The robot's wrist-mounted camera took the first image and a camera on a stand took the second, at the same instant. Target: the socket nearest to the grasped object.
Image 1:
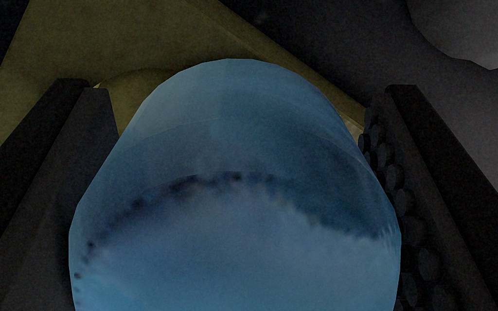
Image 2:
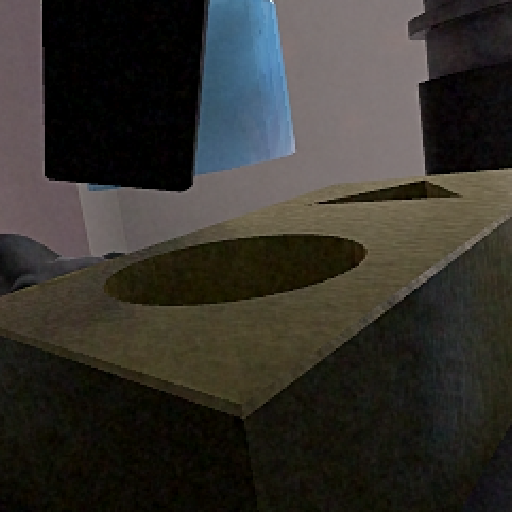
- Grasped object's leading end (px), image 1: (237, 172)
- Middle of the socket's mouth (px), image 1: (163, 163)
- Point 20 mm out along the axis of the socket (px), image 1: (144, 220)
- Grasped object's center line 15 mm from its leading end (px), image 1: (237, 224)
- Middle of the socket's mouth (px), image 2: (228, 263)
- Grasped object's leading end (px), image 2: (189, 170)
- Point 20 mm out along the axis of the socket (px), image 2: (208, 137)
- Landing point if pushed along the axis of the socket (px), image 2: (202, 247)
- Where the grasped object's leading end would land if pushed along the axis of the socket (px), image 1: (237, 136)

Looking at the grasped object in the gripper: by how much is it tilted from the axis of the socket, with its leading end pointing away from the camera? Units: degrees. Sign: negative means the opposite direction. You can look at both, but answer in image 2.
0.5

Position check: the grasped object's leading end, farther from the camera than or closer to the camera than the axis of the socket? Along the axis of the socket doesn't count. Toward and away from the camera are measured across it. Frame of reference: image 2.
Farther

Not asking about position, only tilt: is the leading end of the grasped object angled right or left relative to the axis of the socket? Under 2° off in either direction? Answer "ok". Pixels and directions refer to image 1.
ok

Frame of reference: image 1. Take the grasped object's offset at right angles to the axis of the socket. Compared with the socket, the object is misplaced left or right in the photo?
Right

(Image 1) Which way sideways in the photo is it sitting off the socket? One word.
right
